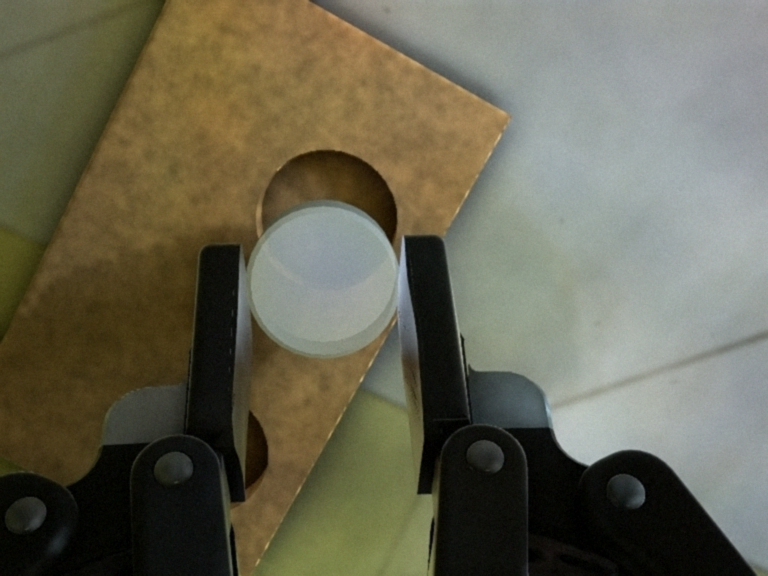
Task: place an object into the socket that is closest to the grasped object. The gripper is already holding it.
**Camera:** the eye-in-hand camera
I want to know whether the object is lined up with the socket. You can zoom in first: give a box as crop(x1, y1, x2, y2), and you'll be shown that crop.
crop(140, 110, 490, 460)
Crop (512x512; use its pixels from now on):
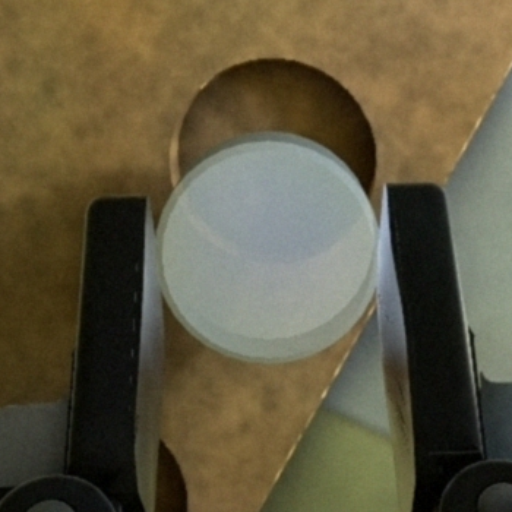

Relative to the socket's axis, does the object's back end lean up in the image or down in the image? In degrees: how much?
0°

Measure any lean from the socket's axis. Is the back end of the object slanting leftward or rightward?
It slants rightward.

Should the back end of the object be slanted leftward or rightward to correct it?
It should be slanted leftward.

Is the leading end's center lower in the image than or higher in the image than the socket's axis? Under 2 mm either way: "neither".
Lower

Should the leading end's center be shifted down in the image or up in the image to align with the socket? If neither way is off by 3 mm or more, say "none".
Up

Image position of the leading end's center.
(269, 236)

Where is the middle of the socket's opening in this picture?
(273, 162)

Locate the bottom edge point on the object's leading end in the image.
(270, 339)

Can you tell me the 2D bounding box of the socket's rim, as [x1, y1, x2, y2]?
[170, 59, 375, 263]

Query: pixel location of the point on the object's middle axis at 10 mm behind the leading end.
(268, 251)

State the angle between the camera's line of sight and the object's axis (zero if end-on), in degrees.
10

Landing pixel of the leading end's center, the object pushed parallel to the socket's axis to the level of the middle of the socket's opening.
(273, 223)

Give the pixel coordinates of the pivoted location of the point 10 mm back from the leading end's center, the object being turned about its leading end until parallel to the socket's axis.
(263, 251)
